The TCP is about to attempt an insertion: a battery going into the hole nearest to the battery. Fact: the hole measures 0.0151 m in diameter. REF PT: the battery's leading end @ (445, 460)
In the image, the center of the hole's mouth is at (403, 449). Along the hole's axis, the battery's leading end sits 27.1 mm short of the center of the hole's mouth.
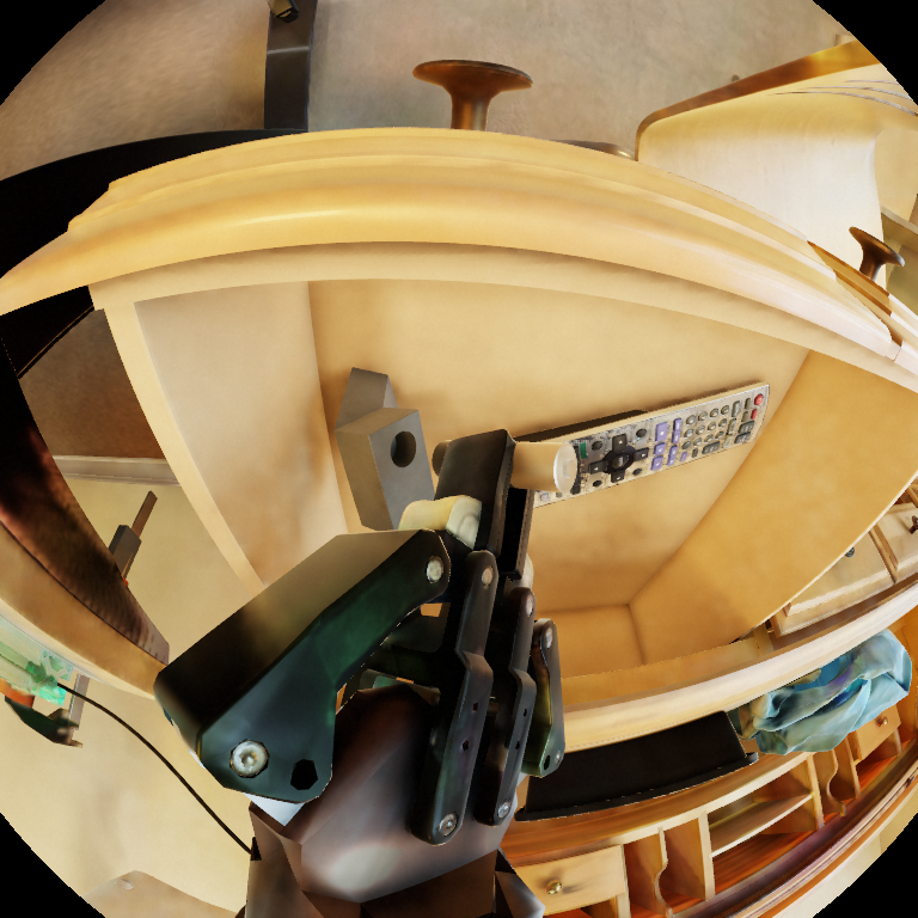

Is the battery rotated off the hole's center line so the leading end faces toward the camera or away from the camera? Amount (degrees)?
8 degrees away
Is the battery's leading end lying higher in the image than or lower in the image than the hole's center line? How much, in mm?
1.5 mm lower
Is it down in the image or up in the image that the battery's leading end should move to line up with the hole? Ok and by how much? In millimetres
1.5 mm up
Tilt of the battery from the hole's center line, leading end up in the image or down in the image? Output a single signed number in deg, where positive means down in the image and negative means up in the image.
4
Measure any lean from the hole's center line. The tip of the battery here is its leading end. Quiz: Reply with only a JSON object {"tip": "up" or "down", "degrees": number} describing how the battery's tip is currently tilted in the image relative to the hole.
{"tip": "down", "degrees": 4}
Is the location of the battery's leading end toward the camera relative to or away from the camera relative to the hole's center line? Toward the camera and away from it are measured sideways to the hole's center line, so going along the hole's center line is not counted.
Toward
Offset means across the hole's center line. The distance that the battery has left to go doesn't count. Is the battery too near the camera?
Yes
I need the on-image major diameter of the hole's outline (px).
37
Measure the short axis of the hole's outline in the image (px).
25
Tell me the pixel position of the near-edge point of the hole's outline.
(390, 447)
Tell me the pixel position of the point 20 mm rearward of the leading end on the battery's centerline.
(489, 463)
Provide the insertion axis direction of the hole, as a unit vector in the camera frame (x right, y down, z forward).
[-0.80, -0.13, 0.58]
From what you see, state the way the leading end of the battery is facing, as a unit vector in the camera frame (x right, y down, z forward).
[-0.73, -0.05, 0.68]
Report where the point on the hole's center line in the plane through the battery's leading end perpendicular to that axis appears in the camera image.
(456, 457)
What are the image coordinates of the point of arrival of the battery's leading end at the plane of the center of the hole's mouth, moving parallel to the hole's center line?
(392, 451)
